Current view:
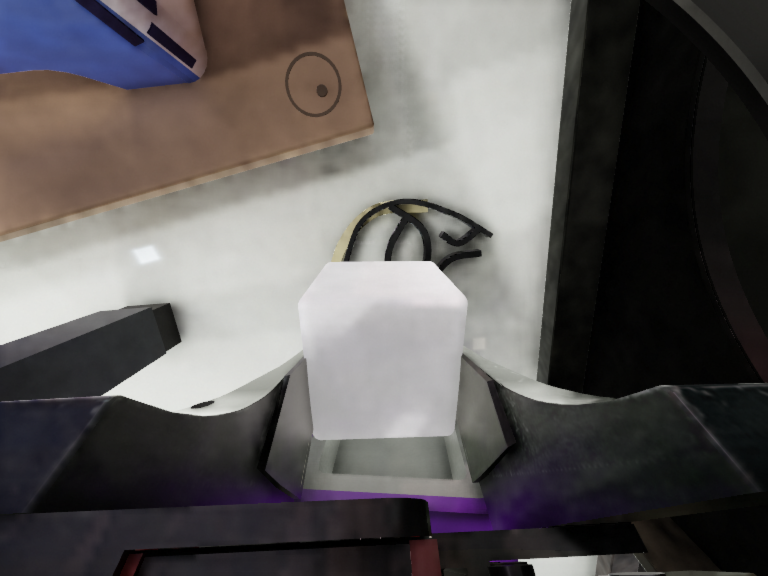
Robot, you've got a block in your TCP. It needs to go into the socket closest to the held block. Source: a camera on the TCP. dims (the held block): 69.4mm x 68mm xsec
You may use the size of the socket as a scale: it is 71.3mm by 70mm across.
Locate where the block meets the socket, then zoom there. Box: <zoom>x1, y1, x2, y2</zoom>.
<zoom>220, 200, 540, 520</zoom>
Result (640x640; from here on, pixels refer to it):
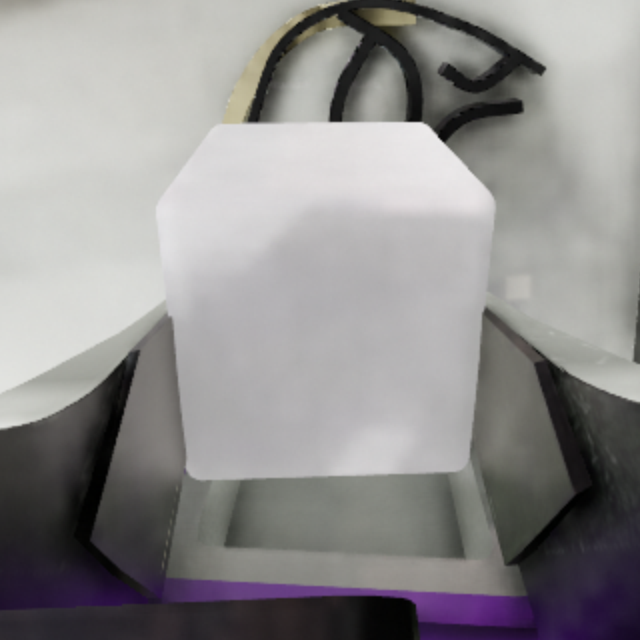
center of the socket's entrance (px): (345, 441)
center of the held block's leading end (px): (324, 386)
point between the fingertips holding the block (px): (324, 277)
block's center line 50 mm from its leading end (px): (323, 234)
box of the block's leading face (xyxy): [188, 320, 466, 485]
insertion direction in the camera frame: [0.00, 0.96, 0.26]
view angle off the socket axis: 48°
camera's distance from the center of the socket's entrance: 17.6 cm
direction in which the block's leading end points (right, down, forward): [0.00, 0.95, 0.32]
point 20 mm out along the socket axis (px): (346, 383)

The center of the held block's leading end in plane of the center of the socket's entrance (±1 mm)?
no
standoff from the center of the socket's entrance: 15 mm
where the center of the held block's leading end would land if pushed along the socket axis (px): (324, 427)

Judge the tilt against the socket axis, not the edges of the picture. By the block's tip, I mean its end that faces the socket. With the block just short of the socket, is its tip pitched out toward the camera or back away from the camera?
Back away from the camera

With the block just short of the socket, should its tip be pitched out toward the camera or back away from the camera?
Out toward the camera

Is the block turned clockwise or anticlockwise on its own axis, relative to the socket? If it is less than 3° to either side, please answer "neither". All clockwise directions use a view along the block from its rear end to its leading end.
anticlockwise

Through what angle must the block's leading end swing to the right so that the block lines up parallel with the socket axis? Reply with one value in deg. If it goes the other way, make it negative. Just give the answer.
0

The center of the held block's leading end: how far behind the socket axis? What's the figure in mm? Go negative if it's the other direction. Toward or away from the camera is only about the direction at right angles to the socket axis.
6

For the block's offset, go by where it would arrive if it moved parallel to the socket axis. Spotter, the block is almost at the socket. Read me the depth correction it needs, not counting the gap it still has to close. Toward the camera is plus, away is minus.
+6 mm

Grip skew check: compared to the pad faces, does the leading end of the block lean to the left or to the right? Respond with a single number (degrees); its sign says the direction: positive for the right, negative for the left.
0
